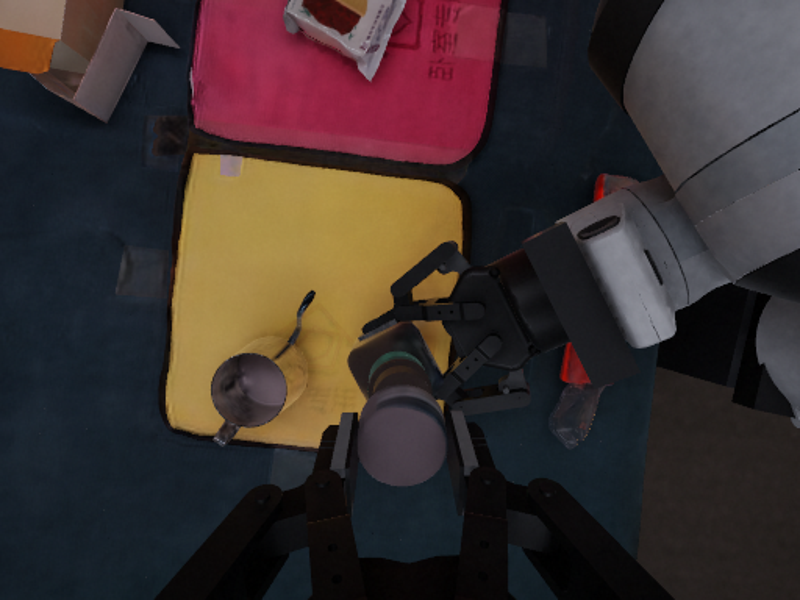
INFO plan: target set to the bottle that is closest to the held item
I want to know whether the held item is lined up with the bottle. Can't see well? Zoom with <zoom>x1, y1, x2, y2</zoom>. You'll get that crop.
<zoom>310, 350, 470, 510</zoom>
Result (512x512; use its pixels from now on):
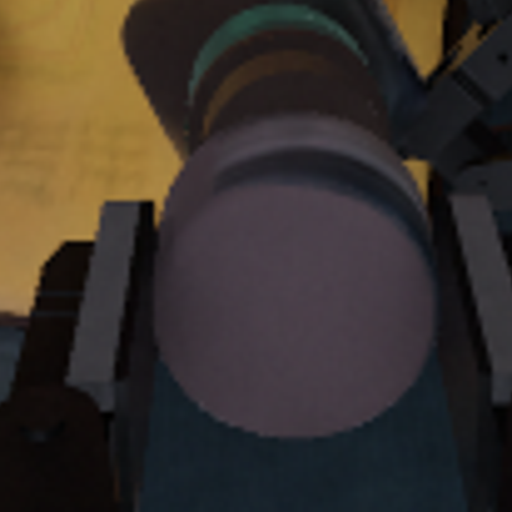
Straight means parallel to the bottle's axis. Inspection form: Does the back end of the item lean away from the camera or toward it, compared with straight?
The back end leans 11° away from the camera.
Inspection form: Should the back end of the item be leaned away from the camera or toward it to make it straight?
The back end should be leaned 11° toward the camera.
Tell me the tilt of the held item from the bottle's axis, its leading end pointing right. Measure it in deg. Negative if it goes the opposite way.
3
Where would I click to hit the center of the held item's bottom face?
[294, 235]
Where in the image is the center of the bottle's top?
[295, 165]
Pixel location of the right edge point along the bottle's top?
[388, 151]
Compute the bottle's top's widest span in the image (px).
189
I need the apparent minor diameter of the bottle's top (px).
185
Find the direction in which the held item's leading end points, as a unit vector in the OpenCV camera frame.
[-0.02, -0.23, 0.97]
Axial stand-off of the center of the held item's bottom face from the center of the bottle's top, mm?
Unclear from this far: probably 26 to 50 mm. A closer look would settle it.
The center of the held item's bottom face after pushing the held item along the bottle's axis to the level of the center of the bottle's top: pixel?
[286, 177]
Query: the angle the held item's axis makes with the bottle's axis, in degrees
12
